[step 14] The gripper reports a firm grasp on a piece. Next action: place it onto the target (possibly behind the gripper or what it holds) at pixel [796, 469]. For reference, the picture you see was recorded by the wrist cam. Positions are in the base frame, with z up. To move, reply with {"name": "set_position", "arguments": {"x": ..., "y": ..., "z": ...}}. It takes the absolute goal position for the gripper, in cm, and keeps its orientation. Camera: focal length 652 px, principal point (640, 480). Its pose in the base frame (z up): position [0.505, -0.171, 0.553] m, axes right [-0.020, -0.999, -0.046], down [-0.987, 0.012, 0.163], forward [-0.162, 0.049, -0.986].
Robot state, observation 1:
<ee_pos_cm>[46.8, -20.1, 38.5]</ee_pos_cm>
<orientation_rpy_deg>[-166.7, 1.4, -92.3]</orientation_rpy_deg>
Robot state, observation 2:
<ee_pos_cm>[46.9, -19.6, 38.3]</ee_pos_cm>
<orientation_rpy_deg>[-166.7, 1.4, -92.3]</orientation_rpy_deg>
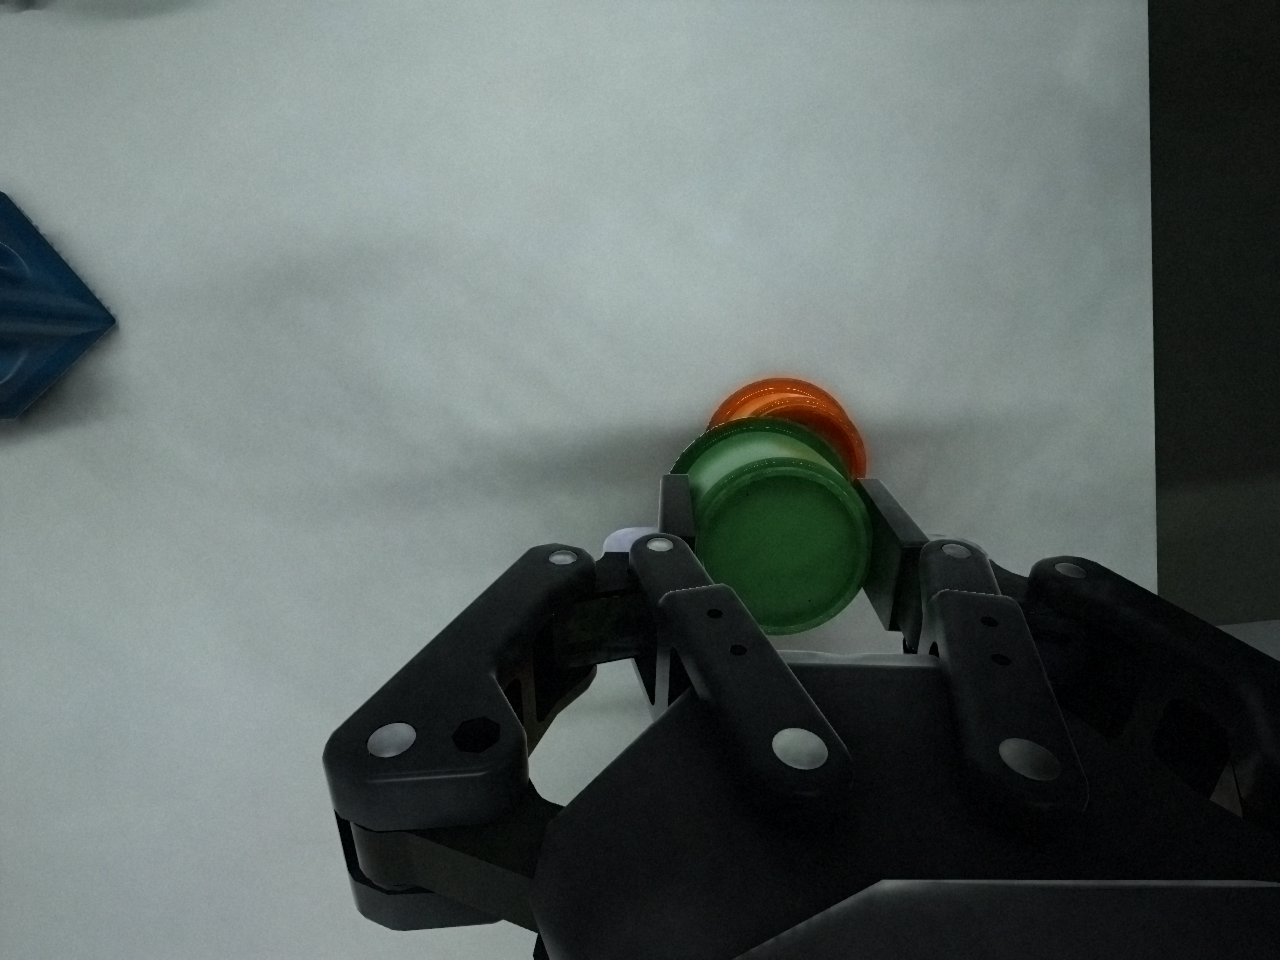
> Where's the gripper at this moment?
[46.9, -19.6, 38.3]
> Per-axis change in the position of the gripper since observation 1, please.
[0.1, 0.5, -0.2]
